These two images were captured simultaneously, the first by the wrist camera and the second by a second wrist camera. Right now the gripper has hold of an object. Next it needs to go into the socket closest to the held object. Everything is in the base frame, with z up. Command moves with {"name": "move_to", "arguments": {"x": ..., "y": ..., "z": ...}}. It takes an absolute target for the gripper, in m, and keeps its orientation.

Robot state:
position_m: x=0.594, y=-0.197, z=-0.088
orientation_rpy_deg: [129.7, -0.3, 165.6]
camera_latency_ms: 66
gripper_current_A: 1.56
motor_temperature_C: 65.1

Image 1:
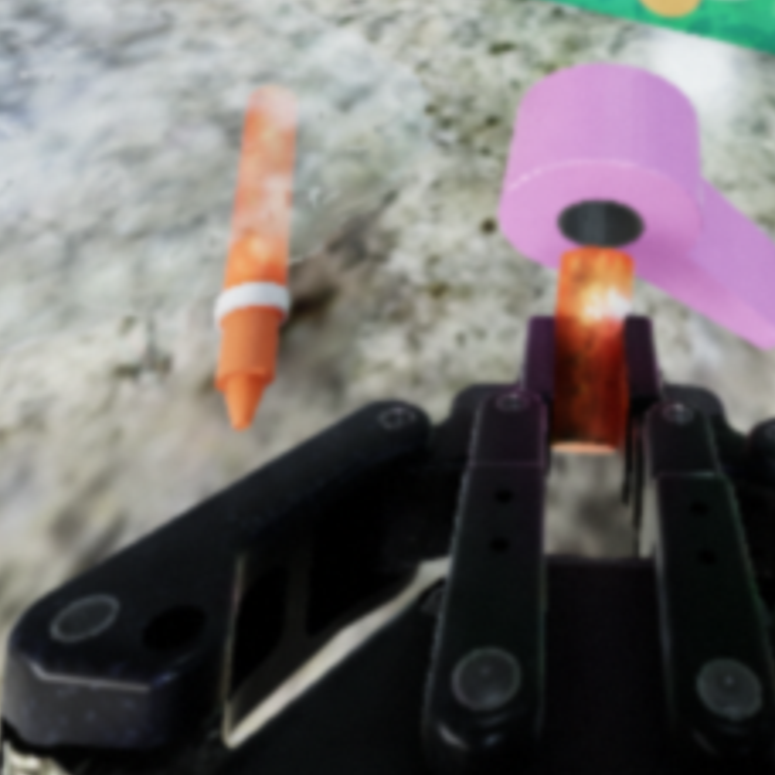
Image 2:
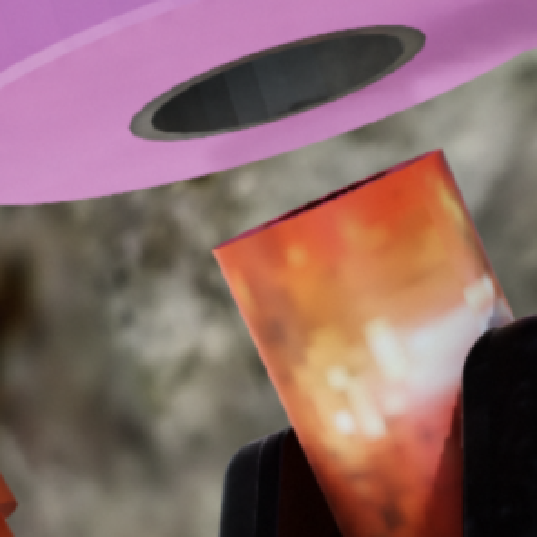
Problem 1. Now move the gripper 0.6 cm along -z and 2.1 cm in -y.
{"name": "move_to", "arguments": {"x": 0.594, "y": -0.218, "z": -0.094}}
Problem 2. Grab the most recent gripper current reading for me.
1.56 A
